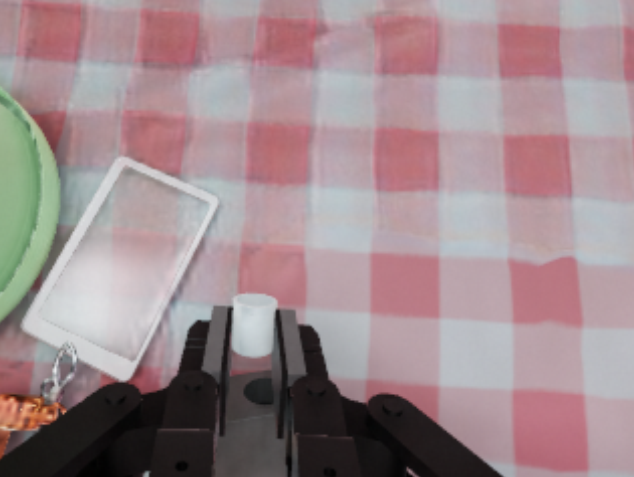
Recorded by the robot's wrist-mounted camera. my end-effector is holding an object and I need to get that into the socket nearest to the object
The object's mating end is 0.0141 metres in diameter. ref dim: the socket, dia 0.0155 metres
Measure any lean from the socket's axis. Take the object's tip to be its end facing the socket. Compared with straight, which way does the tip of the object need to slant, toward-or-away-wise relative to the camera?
Away from the camera
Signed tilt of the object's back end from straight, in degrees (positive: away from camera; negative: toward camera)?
+8°
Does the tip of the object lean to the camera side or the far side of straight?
It leans to the camera side, by 8°.
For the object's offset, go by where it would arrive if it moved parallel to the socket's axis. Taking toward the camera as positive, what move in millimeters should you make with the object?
-2.4 mm
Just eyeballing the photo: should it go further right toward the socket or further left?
It should go further right.
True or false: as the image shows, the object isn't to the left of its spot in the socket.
False
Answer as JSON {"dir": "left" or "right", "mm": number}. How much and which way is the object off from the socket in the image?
{"dir": "left", "mm": 3.9}
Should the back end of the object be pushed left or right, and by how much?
Left, 6°
